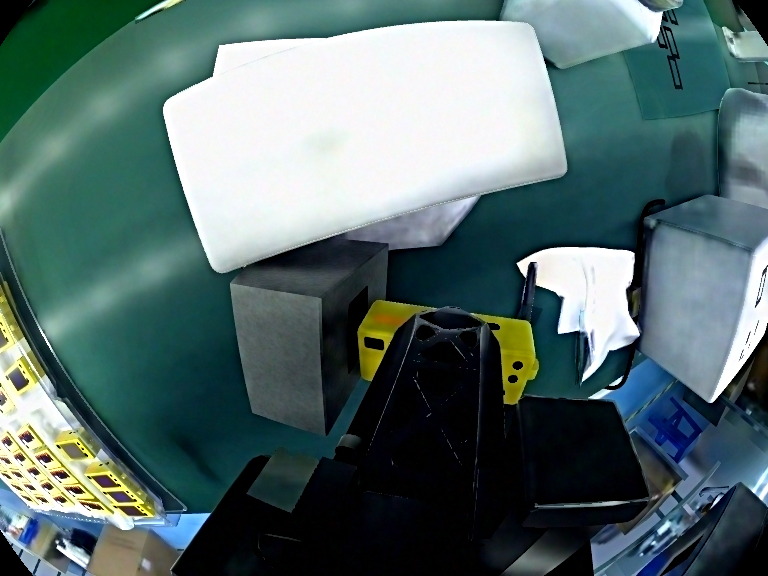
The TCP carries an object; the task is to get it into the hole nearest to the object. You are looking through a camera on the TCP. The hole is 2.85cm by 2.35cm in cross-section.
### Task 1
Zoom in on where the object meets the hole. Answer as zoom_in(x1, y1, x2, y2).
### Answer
zoom_in(260, 180, 590, 510)
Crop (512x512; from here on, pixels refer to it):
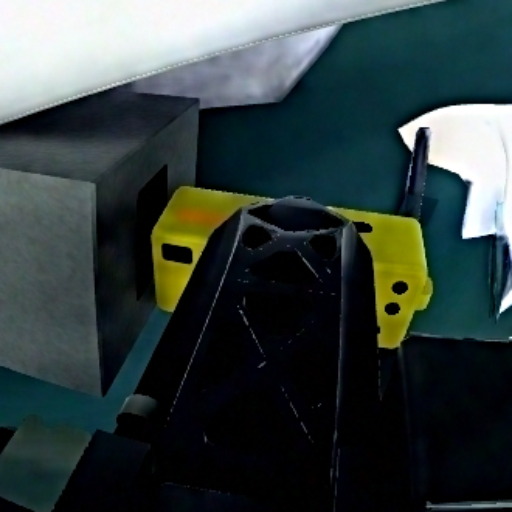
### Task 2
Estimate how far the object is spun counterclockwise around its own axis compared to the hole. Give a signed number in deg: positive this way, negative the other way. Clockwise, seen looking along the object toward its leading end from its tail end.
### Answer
+11
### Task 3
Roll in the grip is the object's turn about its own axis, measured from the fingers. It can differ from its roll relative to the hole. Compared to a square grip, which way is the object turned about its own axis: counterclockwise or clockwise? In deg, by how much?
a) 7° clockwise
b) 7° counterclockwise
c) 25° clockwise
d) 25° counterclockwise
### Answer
b
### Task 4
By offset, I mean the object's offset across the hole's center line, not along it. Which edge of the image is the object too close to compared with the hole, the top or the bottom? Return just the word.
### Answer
bottom
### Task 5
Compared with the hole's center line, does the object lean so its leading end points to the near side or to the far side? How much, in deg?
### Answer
2° to the far side
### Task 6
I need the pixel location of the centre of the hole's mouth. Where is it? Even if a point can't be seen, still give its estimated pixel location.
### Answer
x=152, y=230
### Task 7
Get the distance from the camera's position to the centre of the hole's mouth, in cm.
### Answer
11.9 cm
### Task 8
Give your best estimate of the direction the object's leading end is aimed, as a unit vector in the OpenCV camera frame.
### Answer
[-0.96, -0.13, 0.25]
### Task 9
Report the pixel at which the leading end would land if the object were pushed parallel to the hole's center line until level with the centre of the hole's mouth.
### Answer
x=153, y=245
